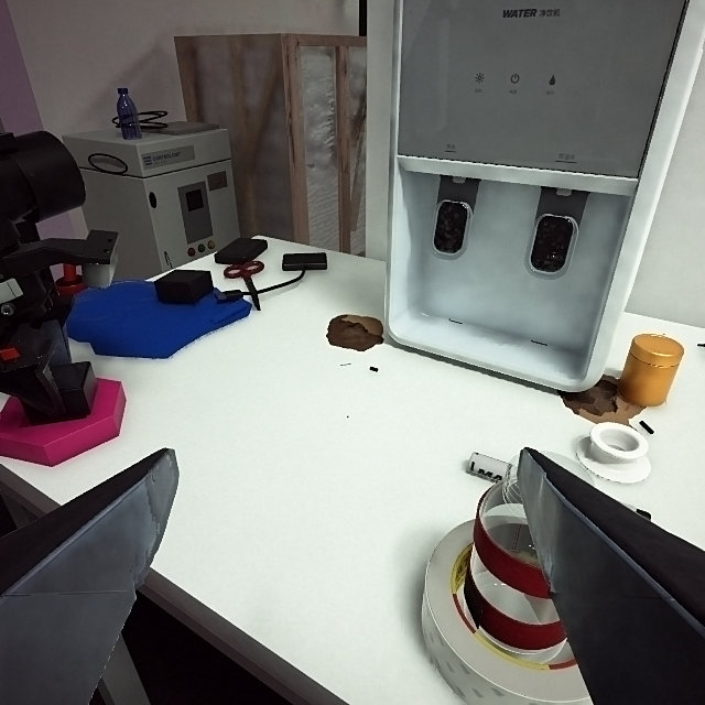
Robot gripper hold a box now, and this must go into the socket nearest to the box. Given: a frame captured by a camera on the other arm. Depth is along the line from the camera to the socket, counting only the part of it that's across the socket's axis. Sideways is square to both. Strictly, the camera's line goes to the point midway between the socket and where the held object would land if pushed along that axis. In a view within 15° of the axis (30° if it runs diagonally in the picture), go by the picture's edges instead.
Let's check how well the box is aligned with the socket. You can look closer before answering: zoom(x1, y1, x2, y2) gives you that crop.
zoom(0, 310, 160, 470)
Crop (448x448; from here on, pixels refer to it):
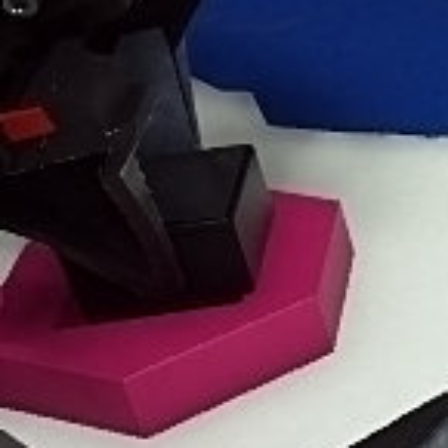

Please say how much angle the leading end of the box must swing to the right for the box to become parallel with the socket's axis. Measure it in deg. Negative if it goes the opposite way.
0

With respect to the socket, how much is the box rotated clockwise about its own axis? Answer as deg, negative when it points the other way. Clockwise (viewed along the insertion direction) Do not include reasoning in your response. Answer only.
-1

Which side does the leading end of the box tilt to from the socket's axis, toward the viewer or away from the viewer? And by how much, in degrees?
0°

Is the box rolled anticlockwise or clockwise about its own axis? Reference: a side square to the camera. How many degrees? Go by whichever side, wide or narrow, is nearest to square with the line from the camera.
clockwise, 19°
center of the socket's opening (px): [166, 268]
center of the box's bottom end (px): [185, 265]
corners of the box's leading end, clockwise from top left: [118, 236], [276, 214], [255, 295], [82, 322]
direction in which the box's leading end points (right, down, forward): [0.00, 0.86, 0.51]
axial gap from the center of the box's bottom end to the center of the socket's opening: 0.5 mm
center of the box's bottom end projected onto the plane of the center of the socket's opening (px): [185, 266]
